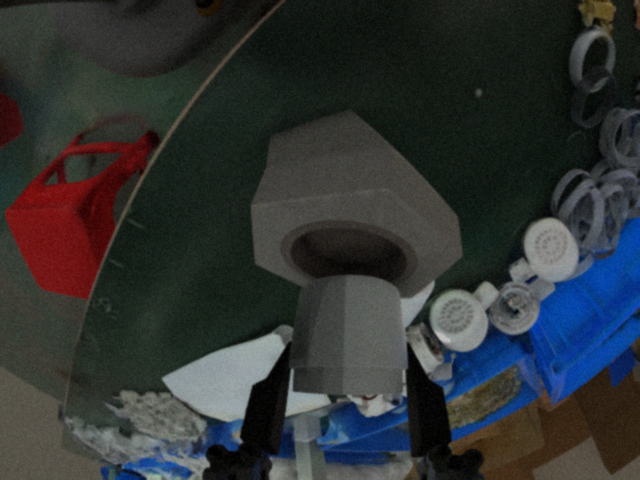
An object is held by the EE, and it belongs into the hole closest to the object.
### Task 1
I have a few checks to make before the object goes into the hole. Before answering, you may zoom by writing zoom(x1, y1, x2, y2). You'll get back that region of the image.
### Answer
zoom(170, 150, 490, 470)
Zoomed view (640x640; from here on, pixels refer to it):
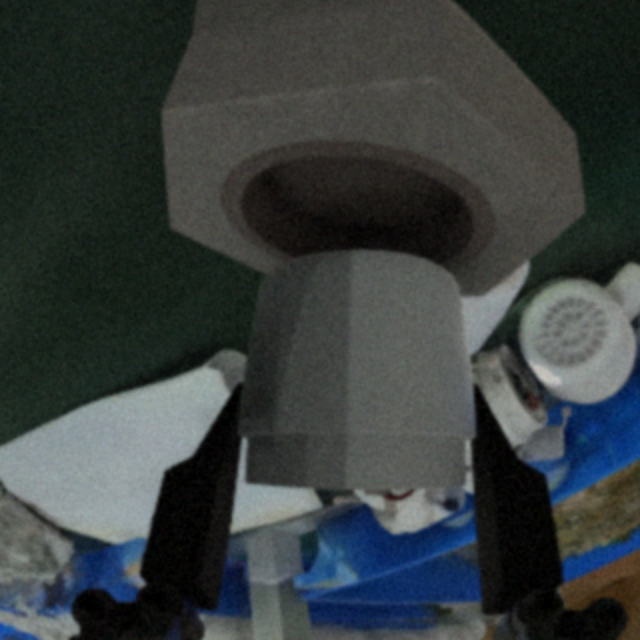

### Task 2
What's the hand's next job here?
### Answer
Tilt the object's tail end 7° to the left and 3° toward the viewer, pivoting on its leading end. Move the object 3 mm to the left and 22 mm toward the viewer. Then slide it straight in.
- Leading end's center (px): (359, 282)
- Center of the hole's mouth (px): (356, 224)
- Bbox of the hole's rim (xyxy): [240, 155, 475, 274]
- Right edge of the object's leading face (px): (451, 283)
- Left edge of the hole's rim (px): (240, 209)
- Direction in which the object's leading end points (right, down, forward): [0.05, -0.87, 0.49]
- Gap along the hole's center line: 6 mm
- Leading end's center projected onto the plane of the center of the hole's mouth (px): (361, 263)
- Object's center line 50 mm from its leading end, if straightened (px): (332, 464)
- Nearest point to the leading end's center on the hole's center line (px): (353, 245)
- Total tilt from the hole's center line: 7°
